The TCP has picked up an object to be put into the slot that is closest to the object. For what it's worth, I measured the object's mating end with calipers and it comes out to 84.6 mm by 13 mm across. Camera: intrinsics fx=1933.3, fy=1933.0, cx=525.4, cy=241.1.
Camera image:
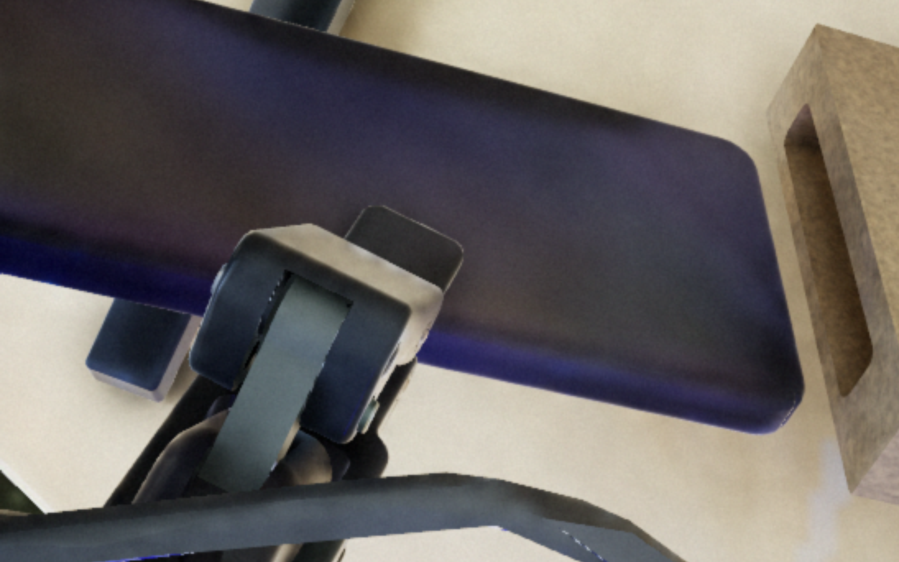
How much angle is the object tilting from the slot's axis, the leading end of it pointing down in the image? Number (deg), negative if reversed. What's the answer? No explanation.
-1
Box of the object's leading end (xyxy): [741, 160, 809, 424]
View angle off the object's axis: 66°
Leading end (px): (773, 283)
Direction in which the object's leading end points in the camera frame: [0.93, 0.22, 0.28]
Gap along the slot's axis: 9 mm
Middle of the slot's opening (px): (824, 239)
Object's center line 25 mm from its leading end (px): (668, 258)
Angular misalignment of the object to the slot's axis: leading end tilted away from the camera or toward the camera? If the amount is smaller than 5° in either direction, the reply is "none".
none
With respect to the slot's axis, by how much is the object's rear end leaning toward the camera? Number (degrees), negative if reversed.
+1
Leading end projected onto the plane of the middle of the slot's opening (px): (809, 293)
